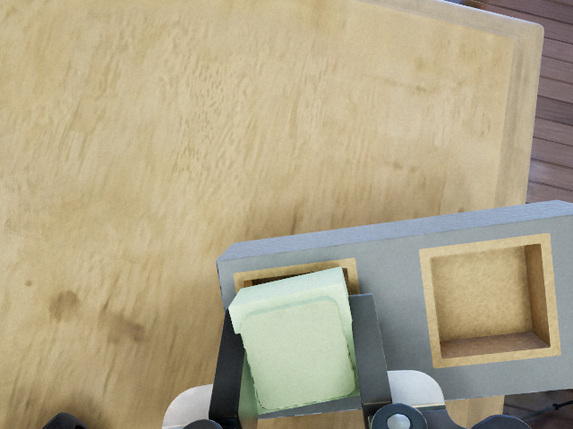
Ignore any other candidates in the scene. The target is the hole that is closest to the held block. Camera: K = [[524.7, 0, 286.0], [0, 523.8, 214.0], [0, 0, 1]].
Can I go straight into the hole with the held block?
No. Turn the held block 5° clockwise, as seen from its back end. Then guide it straight in.

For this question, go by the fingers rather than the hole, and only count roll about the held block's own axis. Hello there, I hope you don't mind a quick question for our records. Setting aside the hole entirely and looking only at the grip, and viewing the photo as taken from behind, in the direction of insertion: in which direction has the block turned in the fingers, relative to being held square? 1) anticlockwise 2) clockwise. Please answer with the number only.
1

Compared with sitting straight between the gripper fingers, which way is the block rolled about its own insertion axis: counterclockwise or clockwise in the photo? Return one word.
counterclockwise
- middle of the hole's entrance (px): (302, 324)
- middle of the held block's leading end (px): (302, 326)
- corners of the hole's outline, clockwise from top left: (243, 280), (347, 267), (361, 367), (258, 378)
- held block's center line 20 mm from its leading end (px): (298, 351)
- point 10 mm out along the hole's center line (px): (300, 335)
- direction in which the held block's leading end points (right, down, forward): [0.08, -0.12, 0.99]

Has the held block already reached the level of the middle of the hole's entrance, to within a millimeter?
no
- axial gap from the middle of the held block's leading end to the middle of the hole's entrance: 2.8 mm
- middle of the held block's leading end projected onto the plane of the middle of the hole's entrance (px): (302, 323)
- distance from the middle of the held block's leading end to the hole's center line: 0.3 mm
